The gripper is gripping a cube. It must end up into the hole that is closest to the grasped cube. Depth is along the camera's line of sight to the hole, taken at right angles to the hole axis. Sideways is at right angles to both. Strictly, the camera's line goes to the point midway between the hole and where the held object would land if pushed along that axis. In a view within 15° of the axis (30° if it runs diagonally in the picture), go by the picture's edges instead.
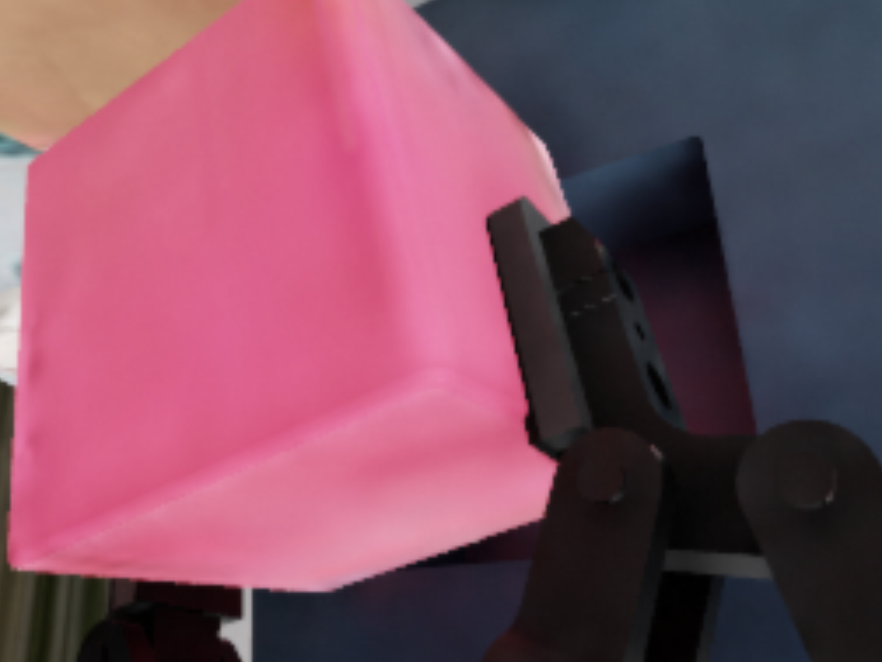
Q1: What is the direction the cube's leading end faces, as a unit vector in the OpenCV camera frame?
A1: [0.56, 0.31, 0.77]
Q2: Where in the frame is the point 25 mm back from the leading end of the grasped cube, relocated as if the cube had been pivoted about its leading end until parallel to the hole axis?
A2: (366, 335)
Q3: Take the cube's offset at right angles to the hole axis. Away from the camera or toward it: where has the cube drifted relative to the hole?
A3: Away from it
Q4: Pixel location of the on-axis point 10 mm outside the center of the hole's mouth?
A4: (510, 348)
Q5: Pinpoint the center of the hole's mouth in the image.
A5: (532, 361)
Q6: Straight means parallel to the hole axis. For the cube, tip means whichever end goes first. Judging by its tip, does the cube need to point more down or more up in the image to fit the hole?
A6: up
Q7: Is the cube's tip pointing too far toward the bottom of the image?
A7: Yes
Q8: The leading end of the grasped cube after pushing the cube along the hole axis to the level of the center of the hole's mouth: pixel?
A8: (441, 370)
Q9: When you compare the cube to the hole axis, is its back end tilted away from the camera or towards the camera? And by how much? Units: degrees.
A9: 2 deg away
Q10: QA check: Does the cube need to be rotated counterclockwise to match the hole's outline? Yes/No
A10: No
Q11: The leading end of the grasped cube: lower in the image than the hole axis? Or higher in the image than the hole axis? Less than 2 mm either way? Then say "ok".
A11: Lower
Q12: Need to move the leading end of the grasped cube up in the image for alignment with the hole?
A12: Yes
